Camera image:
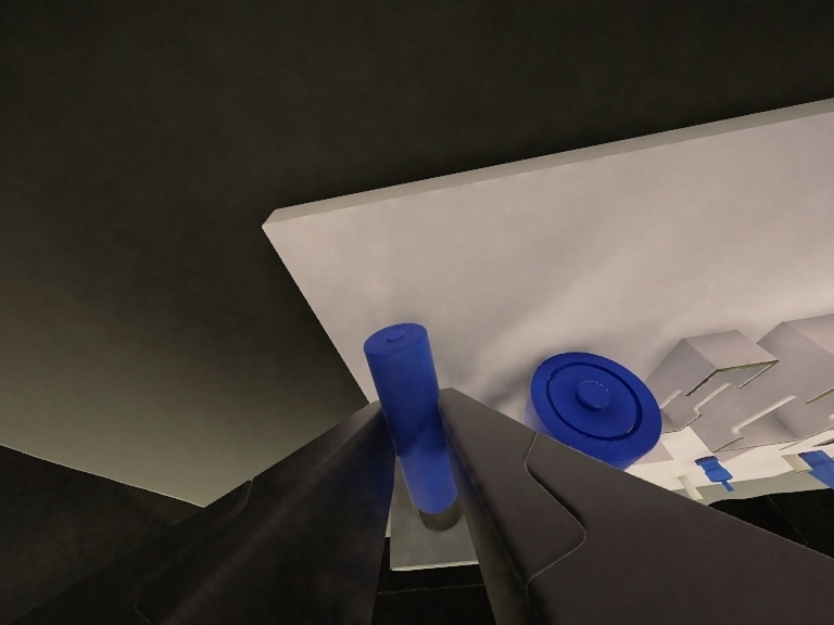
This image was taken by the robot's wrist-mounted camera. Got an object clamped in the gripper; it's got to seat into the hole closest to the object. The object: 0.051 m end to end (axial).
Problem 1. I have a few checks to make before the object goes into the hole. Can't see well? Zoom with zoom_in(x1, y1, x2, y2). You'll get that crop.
zoom_in(300, 300, 600, 600)
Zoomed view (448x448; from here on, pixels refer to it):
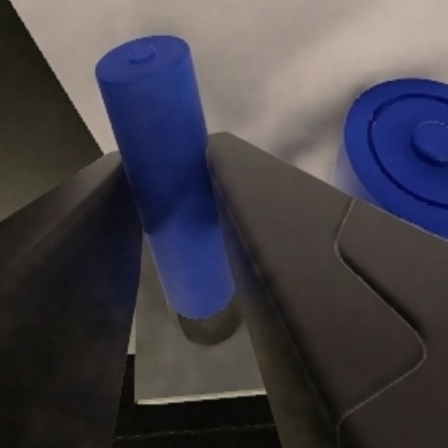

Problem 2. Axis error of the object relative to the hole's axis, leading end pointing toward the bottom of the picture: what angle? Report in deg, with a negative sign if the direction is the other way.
22

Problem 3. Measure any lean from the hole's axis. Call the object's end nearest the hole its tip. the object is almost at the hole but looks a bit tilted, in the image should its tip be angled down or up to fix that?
its tip should be angled up.

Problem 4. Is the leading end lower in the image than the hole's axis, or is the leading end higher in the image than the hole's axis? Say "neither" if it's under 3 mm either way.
neither
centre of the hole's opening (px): (205, 292)
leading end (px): (200, 280)
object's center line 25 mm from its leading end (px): (174, 183)
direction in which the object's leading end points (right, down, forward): [0.20, 0.91, 0.36]
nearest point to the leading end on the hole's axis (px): (199, 281)
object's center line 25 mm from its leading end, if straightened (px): (179, 241)
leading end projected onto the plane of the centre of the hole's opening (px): (206, 291)
